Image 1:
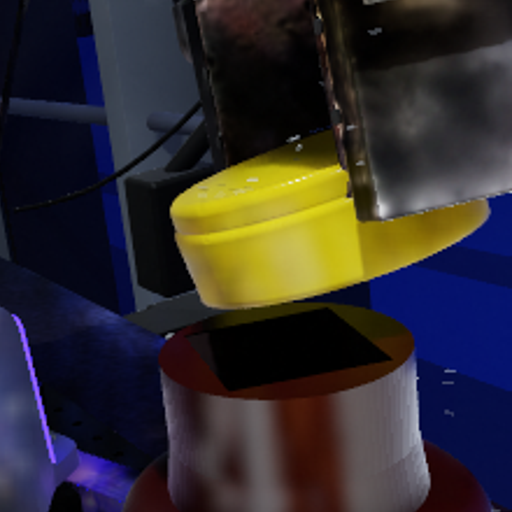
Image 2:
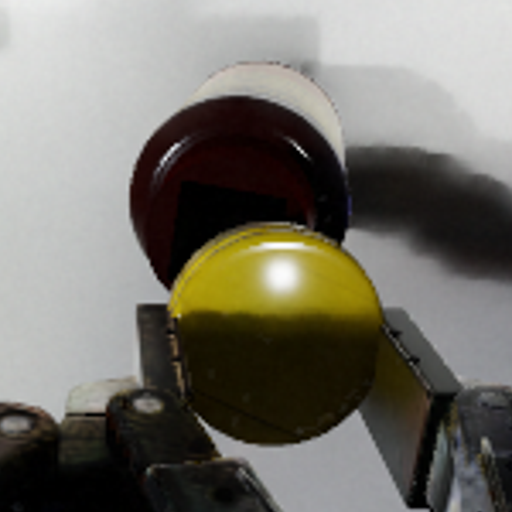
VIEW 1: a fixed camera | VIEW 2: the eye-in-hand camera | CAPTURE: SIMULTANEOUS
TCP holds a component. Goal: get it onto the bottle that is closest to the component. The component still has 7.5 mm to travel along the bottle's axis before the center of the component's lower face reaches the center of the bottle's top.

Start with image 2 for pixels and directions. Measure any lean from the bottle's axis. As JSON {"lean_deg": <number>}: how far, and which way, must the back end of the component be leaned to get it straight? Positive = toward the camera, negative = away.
{"lean_deg": -11.4}
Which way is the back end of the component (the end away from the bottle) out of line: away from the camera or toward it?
Toward it
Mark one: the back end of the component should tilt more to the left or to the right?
left
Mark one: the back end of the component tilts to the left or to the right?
right
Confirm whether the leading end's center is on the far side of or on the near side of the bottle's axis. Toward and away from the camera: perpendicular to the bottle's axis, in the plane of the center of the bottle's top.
Far side
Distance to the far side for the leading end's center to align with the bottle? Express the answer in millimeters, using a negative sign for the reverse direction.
-12.0
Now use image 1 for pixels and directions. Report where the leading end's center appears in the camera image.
(337, 253)
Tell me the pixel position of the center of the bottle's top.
(281, 346)
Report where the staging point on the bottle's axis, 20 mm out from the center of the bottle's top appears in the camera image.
(268, 205)
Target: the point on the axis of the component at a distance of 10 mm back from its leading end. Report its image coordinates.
(315, 187)
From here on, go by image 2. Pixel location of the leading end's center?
(268, 324)
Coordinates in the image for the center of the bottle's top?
(225, 240)
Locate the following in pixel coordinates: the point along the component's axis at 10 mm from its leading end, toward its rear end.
(275, 337)
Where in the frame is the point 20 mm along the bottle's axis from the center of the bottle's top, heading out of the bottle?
(213, 273)
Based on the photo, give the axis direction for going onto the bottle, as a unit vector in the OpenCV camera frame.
[0.26, -0.32, 0.91]
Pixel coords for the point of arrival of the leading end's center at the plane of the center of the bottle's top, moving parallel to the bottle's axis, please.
(270, 310)
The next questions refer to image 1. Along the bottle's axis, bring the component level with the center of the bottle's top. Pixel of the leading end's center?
(341, 302)
